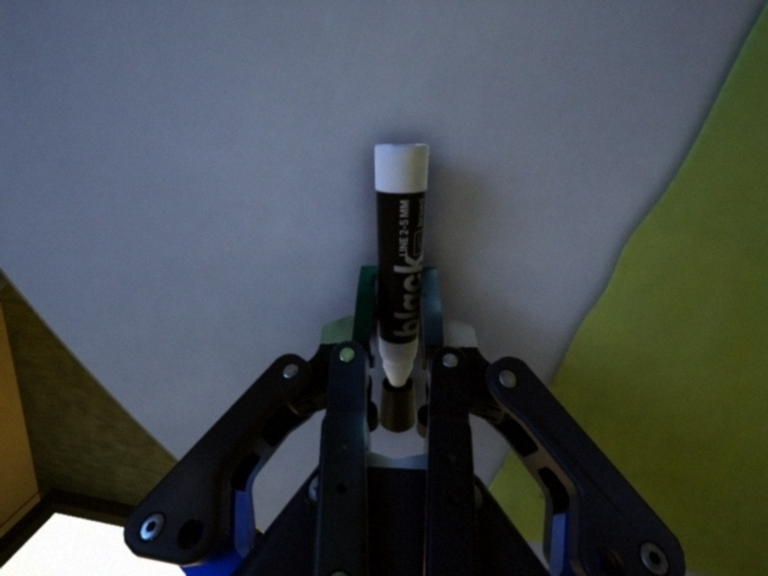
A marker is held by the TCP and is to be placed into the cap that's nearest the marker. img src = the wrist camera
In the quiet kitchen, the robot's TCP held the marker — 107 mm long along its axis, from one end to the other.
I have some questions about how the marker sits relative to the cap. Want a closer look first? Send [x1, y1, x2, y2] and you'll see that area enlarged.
[340, 310, 460, 430]
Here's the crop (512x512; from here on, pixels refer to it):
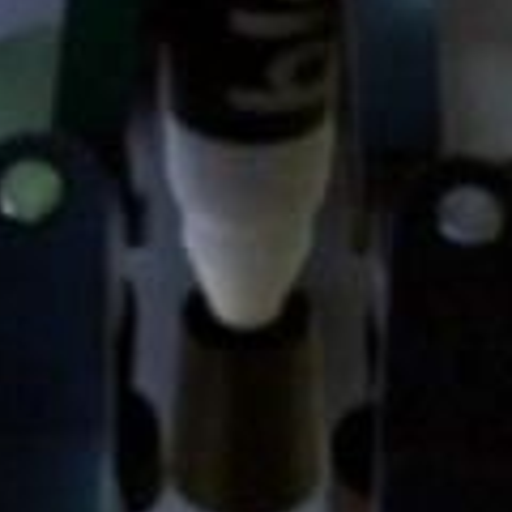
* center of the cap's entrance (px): [246, 313]
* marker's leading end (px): [245, 303]
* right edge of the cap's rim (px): [308, 315]
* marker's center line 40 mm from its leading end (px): [250, 4]
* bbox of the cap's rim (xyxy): [185, 276, 308, 354]
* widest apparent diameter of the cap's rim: 123 px
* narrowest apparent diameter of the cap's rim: 78 px
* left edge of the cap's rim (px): [184, 312]
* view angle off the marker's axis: 48.4°
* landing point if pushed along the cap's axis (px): [245, 322]
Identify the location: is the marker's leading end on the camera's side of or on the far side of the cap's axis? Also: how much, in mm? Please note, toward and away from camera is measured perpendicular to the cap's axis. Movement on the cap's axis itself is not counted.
camera's side, 1.6 mm
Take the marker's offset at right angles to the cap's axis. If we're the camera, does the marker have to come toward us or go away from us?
away from us
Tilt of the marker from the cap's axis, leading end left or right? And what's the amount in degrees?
left, 0.2°
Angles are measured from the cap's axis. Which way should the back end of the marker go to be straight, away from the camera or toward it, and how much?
Away from the camera, 4.5 degrees.
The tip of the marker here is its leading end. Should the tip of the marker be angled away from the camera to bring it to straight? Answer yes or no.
no
